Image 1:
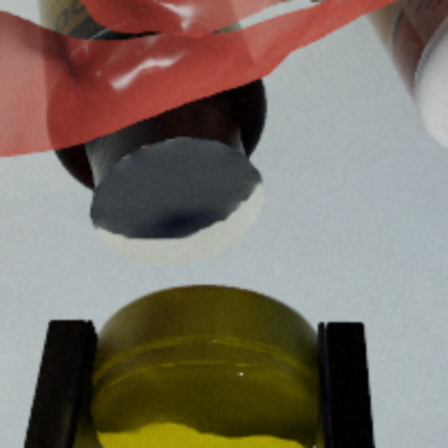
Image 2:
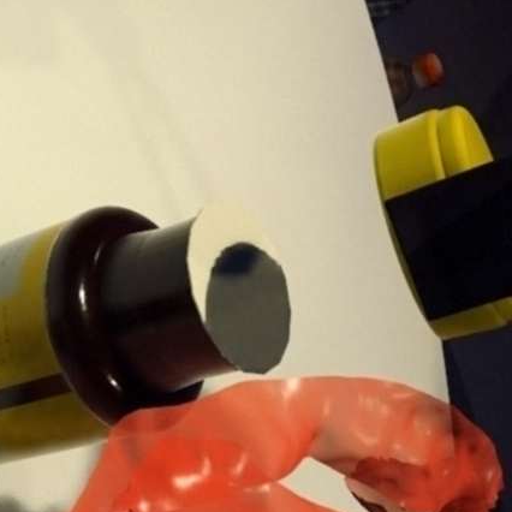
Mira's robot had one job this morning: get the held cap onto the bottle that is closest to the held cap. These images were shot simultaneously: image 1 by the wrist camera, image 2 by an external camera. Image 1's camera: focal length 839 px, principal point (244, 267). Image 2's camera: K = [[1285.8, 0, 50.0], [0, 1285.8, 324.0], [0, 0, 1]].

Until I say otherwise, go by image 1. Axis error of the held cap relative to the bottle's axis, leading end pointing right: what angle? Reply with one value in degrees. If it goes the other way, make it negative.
12
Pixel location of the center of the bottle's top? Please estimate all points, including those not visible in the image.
(178, 207)
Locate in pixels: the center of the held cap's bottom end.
(209, 354)
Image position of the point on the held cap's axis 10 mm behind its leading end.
(207, 403)
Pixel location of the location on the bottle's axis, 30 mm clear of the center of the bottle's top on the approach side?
(204, 322)
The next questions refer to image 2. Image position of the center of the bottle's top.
(242, 286)
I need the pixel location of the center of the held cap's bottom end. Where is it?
(413, 235)
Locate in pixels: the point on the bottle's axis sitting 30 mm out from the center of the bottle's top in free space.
(377, 246)
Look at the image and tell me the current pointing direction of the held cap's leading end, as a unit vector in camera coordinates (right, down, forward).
[-0.85, 0.28, 0.45]
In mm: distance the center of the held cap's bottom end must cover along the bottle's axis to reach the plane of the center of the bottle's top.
37.1 mm
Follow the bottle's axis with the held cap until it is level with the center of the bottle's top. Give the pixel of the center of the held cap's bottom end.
(242, 284)
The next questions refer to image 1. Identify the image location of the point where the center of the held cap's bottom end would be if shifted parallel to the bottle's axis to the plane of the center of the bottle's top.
(177, 208)
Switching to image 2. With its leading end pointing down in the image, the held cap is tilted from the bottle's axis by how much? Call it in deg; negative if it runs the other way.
1
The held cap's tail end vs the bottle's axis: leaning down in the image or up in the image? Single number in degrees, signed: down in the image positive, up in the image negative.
-1
